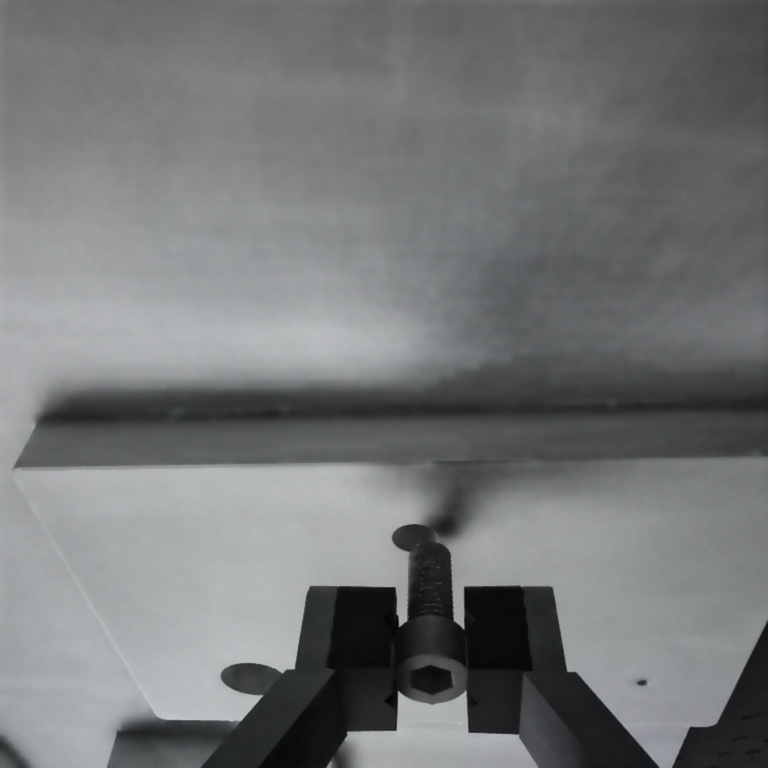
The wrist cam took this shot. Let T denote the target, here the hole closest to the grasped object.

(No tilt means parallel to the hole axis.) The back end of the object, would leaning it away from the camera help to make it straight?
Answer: Yes
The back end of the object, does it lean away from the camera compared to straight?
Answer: No
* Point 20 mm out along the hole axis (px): (413, 630)
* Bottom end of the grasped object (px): (429, 555)
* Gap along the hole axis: 4 mm
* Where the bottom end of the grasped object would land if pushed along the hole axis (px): (429, 538)
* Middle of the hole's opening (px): (415, 538)
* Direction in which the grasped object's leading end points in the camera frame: [0.04, -0.52, 0.85]
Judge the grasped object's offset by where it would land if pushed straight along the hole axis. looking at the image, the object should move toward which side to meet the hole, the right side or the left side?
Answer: the left side
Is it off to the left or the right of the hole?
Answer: right
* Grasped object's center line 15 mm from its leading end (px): (430, 615)
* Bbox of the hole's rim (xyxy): [392, 524, 437, 552]
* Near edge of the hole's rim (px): (415, 524)
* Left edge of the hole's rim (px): (392, 538)
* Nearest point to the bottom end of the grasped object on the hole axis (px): (414, 555)
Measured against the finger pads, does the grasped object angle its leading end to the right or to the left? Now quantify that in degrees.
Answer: 1° left
